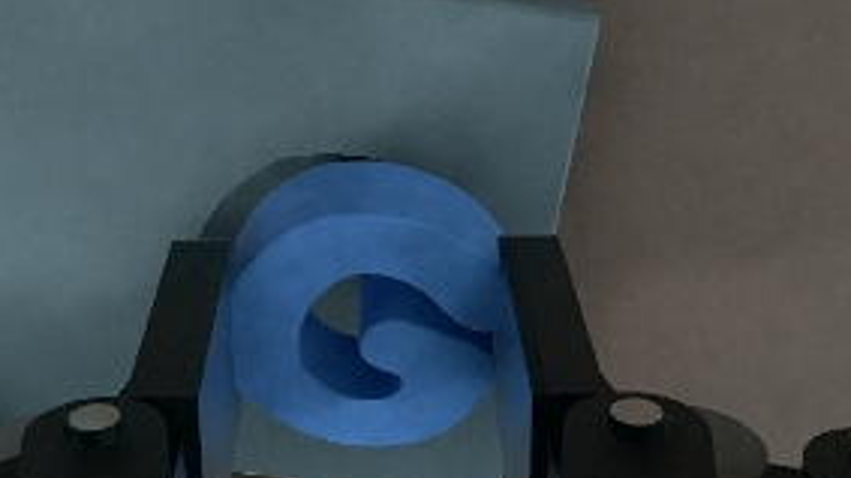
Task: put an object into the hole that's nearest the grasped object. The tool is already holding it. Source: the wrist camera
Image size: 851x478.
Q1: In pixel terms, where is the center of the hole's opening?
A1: (332, 284)
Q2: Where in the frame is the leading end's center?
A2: (365, 271)
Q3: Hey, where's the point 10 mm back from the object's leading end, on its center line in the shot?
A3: (366, 322)
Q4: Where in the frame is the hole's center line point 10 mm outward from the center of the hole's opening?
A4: (330, 317)
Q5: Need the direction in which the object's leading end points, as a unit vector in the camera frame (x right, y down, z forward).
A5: [0.02, -0.47, 0.88]
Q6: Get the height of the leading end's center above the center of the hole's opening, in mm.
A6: 6.9
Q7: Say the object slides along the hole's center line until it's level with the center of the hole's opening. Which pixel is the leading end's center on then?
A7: (365, 250)
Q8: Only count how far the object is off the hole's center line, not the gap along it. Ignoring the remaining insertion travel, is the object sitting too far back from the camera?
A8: No.
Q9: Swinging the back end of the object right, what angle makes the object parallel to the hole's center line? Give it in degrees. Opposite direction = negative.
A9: -1
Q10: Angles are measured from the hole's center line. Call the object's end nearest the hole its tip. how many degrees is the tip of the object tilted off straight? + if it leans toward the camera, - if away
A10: +12°
